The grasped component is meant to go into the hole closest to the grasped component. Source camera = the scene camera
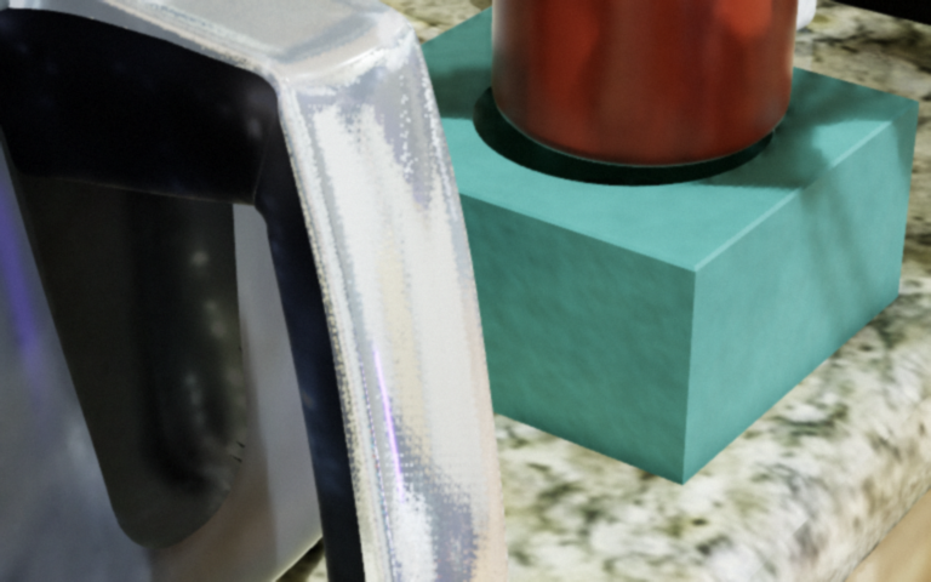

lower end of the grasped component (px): (639, 104)
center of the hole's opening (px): (623, 117)
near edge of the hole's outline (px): (619, 186)
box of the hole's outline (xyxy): [472, 56, 774, 186]
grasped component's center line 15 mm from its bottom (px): (642, 48)
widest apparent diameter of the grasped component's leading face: 283 px
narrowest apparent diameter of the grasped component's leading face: 127 px
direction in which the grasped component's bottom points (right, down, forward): [-0.01, 0.86, 0.52]
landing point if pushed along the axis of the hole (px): (639, 109)
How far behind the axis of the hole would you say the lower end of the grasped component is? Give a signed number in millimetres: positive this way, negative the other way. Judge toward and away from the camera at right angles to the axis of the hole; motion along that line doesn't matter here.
+4.8
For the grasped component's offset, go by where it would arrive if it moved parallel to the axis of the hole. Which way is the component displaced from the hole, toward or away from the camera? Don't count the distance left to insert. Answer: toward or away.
away
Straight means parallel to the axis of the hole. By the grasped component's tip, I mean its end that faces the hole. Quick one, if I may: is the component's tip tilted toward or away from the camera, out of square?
Away
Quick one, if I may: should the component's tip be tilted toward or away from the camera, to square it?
Toward
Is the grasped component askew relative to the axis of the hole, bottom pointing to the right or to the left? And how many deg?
0°
